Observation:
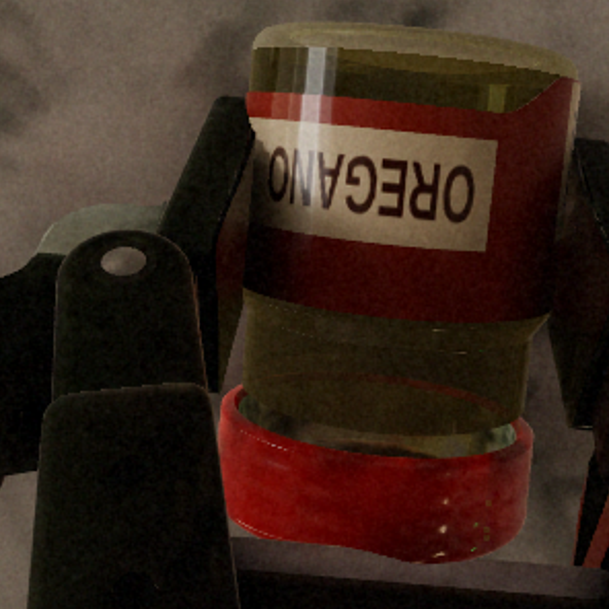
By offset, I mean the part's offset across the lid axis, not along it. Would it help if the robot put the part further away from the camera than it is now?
No
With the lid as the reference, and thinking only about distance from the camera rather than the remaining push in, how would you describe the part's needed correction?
Closer to the camera
